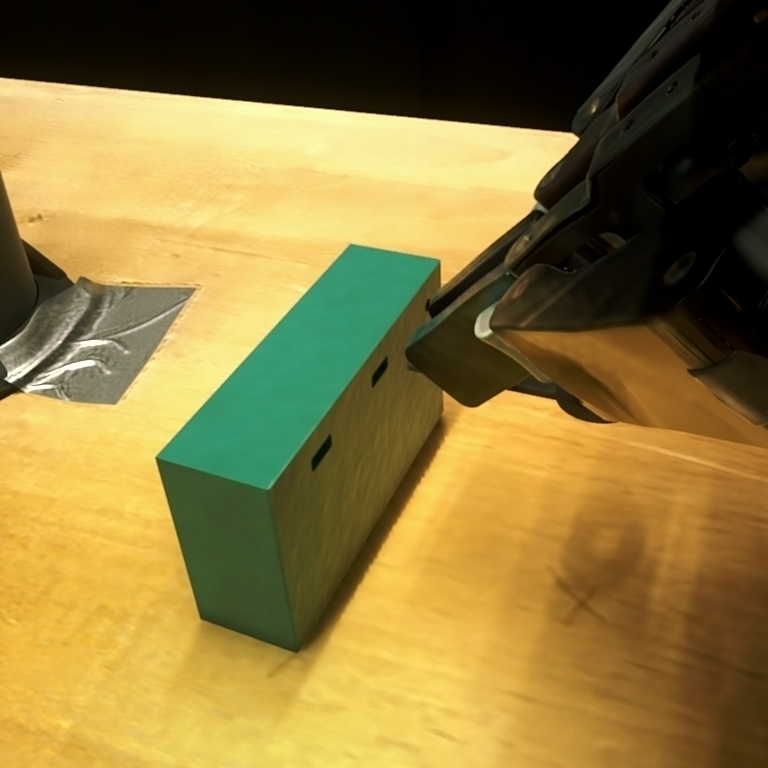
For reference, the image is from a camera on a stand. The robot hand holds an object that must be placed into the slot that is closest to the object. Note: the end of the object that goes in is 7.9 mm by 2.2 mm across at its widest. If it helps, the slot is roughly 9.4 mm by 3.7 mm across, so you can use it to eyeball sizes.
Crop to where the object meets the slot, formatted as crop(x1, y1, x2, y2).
crop(350, 290, 460, 400)
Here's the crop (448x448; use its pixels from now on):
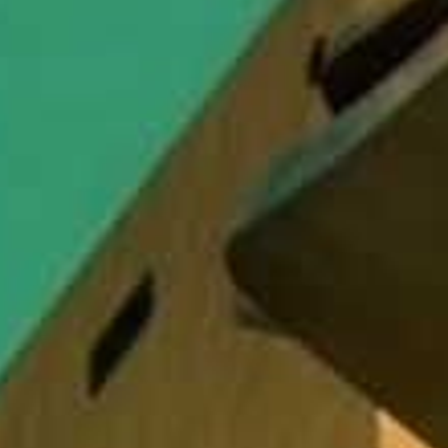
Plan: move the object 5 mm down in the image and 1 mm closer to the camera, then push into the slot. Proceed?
Not yet. Roll the object 5° counterclockwise, as seen from its tail end. Then make that move, and push it straight in.
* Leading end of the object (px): (257, 280)
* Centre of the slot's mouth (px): (121, 332)
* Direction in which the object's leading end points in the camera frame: [-0.91, -0.20, 0.37]
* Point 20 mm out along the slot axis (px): (446, 406)
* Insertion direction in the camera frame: [-0.91, -0.21, 0.35]
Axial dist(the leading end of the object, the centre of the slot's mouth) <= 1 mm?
No
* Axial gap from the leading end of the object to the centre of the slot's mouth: 7 mm
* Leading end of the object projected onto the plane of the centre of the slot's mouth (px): (145, 255)
